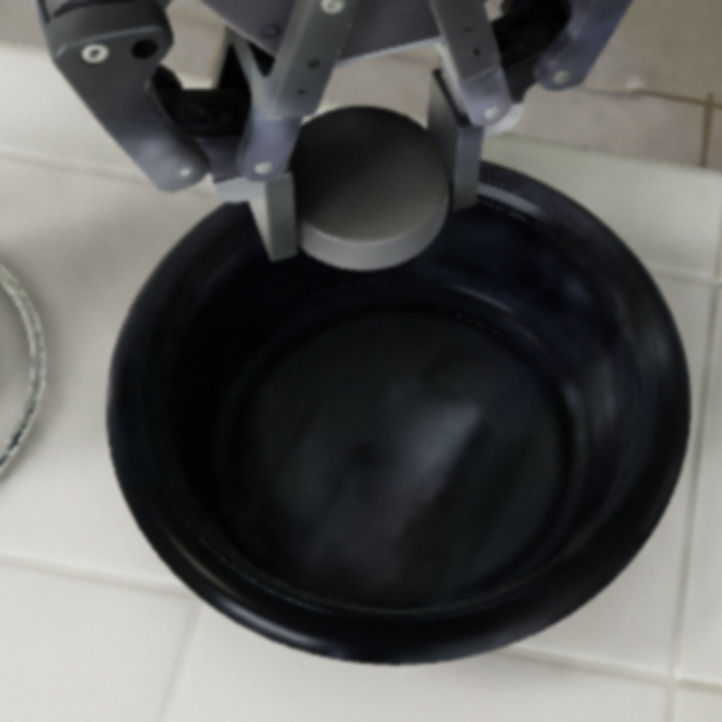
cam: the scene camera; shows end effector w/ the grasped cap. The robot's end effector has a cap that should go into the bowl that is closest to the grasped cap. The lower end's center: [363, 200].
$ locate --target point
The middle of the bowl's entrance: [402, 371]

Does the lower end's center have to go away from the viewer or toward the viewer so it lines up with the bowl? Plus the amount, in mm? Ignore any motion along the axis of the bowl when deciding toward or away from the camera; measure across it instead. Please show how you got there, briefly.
Lower end at [363, 200], bowl at [402, 371]
Gap along the axis ≈ 76.9 mm
Pushed straight in, it lands at [366, 341]
Its miss has a component of 29.5 px away from the viewer
Scale that way ≈ 2.79 px/mm
Offset = 29.5 / 2.79 = 10.6 mm
So: 10.6 mm toward
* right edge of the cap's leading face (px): [447, 200]
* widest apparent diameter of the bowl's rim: 499 px
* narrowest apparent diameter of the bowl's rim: 436 px
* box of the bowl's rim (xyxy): [148, 172, 647, 608]
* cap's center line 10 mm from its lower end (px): [363, 178]
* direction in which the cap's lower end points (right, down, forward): [-0.10, 0.52, 0.85]
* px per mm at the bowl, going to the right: 3.2
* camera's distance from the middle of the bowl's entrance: 45.4 cm
